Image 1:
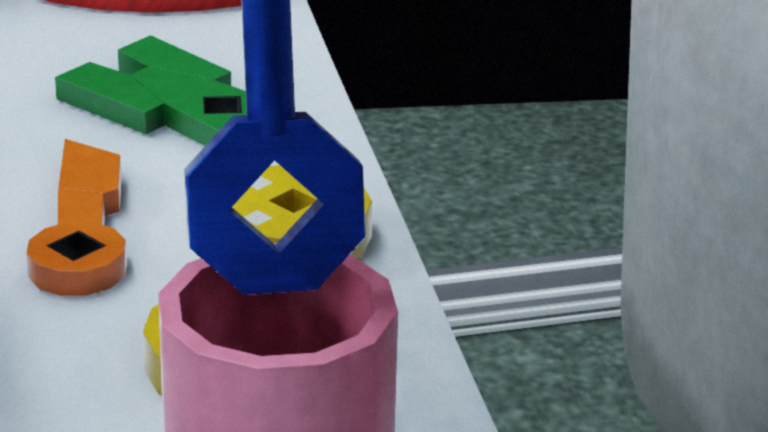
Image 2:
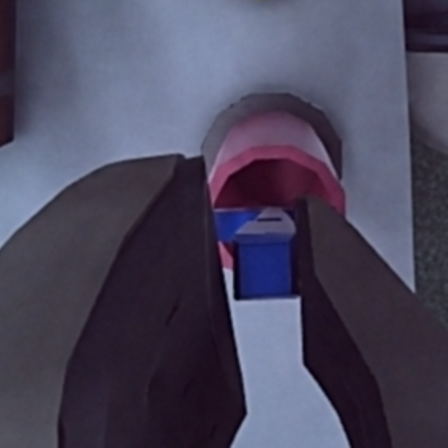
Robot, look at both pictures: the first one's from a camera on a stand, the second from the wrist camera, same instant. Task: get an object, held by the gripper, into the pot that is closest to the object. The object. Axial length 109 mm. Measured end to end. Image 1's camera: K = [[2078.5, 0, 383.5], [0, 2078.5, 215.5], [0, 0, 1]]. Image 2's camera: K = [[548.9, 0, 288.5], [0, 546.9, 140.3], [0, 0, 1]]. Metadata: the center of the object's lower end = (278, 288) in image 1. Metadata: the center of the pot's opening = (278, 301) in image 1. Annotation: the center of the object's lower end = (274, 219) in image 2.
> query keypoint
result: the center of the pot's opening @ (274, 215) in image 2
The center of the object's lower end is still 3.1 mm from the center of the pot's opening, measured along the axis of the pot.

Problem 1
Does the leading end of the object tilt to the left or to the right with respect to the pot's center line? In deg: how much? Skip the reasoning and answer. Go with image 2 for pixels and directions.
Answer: Right, 1 degree
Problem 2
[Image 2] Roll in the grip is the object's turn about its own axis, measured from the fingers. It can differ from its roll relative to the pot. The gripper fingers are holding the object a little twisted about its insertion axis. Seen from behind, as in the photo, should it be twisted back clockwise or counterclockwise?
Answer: Counterclockwise
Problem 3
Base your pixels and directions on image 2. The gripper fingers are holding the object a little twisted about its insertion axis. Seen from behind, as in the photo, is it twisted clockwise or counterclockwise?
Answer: Clockwise
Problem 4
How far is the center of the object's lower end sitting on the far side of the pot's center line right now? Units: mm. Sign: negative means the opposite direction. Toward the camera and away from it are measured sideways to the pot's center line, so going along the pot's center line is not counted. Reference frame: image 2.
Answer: 0
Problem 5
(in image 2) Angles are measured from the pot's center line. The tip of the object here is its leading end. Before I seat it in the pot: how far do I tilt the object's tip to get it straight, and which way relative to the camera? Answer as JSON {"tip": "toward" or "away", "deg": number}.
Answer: {"tip": "toward", "deg": 17}
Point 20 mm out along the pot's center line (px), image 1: (277, 213)
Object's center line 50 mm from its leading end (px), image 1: (267, 33)
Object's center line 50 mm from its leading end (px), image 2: (272, 231)
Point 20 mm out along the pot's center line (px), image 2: (274, 240)
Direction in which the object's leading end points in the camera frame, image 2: [-0.02, 0.09, 1.00]
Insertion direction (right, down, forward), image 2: [-0.04, -0.21, 0.98]
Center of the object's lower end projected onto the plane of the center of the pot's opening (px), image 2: (274, 215)
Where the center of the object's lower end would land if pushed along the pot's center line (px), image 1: (278, 301)
